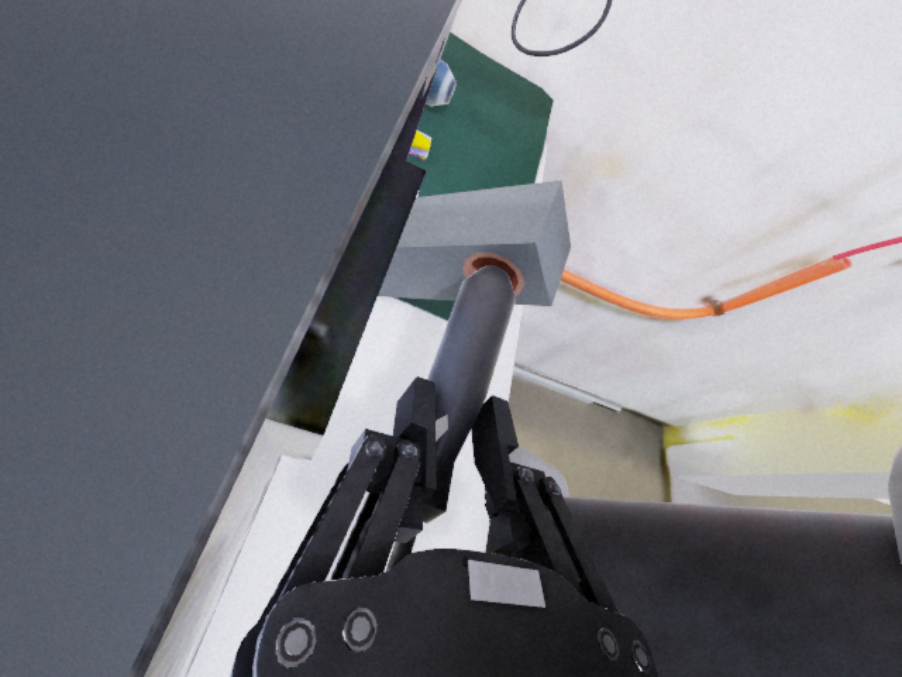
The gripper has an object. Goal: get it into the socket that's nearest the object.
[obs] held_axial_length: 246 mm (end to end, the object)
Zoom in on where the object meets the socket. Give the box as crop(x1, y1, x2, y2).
crop(370, 200, 630, 460)
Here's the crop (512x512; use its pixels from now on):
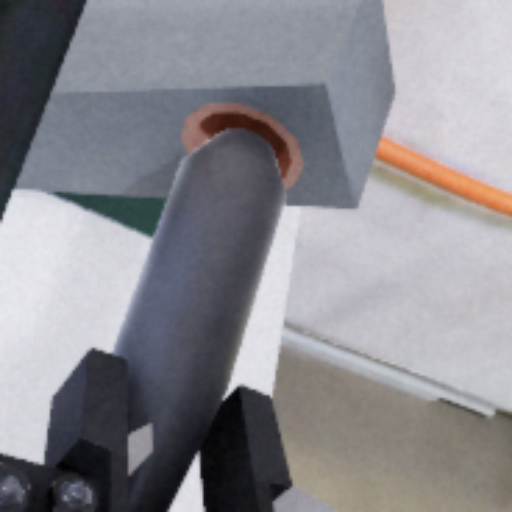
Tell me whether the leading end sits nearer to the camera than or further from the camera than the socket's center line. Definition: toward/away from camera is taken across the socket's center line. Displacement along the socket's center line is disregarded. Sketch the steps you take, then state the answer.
Leading end at (243, 149), socket at (240, 151)
Gap along the axis ≈ 6.9 mm
Pushed straight in, it lands at (253, 128)
Its miss has a component of 26.7 px nearer to the camera
Scale that way ≈ 2.96 px/mm
Offset = 26.7 / 2.96 = 9.0 mm
Answer: nearer
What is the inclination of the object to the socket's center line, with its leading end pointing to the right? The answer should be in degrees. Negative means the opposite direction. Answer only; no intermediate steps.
-5
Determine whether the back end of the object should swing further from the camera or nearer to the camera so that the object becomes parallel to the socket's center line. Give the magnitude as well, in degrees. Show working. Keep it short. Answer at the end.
If it were straight, the object would be seen about 49° from end-on
It's seen about 54° from end-on
Its back end leans 54 - 49 = 5° further from the camera, so its leading end points nearer to the camera
Answer: 5 degrees nearer
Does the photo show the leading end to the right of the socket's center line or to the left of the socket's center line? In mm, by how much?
0.3 mm right
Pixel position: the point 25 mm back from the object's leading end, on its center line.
(211, 245)
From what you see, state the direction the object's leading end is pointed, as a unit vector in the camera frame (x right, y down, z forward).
[0.31, -0.85, 0.42]
